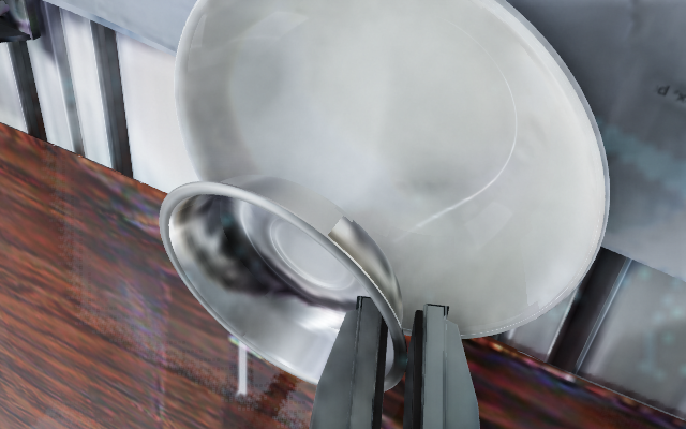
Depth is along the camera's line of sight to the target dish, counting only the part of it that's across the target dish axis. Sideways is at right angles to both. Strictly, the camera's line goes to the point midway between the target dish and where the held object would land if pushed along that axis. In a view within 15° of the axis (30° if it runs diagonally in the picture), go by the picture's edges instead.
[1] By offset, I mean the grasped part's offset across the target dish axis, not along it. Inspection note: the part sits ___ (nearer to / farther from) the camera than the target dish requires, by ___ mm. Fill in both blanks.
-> Farther from, 23.9 mm
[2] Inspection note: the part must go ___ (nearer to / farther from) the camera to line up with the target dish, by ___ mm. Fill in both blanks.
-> Nearer to, 23.9 mm
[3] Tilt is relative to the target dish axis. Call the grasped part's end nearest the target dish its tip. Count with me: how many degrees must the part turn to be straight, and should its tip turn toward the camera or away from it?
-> 9 degrees, away from the camera.
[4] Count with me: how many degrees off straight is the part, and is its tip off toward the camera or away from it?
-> 9 degrees, toward the camera.
